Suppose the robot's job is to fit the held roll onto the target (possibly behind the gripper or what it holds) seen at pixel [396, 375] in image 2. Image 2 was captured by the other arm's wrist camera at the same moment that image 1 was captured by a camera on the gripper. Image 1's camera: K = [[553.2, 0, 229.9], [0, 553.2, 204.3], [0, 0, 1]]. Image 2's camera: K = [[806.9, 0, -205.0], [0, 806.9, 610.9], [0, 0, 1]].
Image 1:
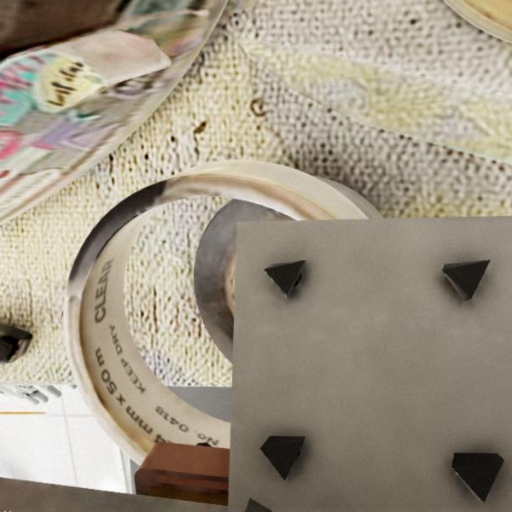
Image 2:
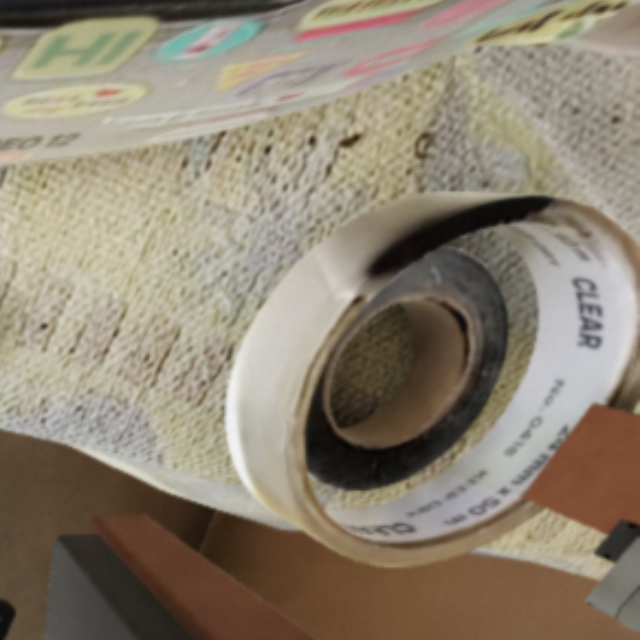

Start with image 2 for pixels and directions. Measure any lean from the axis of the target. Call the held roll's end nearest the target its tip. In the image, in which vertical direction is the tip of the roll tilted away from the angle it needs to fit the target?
Up
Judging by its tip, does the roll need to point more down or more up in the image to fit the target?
down
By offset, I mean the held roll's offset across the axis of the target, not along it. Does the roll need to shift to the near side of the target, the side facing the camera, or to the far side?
far
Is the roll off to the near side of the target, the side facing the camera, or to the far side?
near
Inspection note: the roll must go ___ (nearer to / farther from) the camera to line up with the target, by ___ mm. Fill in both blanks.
Farther from, 13 mm
